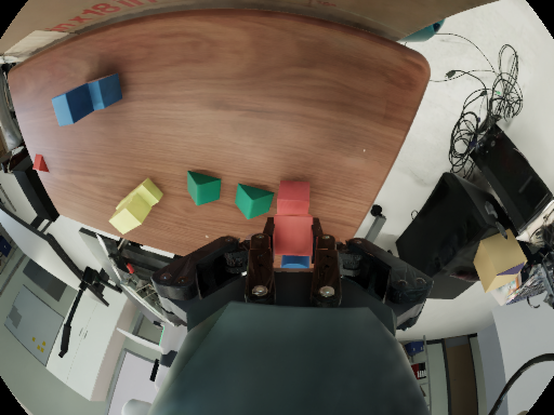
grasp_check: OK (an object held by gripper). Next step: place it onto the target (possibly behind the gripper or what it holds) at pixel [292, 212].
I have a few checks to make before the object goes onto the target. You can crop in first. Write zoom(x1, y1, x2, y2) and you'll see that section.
zoom(220, 160, 340, 280)
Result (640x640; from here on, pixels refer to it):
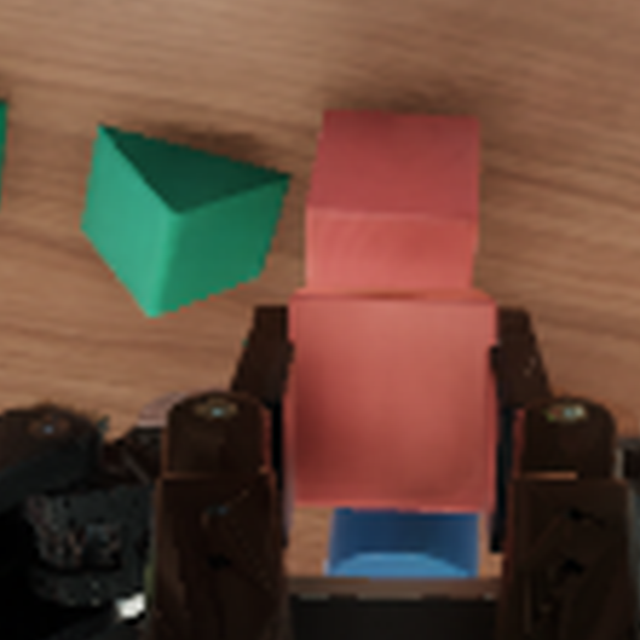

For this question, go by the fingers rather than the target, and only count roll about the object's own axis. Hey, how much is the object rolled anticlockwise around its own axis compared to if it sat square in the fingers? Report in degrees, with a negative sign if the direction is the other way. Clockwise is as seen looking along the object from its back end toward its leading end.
-1

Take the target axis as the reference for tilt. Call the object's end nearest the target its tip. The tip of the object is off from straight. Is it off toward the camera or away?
away

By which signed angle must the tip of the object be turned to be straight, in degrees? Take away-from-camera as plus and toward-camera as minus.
-41°
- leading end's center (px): [390, 378]
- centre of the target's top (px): [388, 280]
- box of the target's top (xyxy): [303, 209, 479, 344]
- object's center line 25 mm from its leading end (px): [392, 403]
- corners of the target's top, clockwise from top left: [303, 209], [479, 221], [465, 344], [305, 333]
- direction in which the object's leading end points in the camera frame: [0.06, -0.03, 1.00]
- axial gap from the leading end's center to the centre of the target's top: 23 mm
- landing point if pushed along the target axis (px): [399, 279]
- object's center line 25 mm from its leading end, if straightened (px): [378, 505]
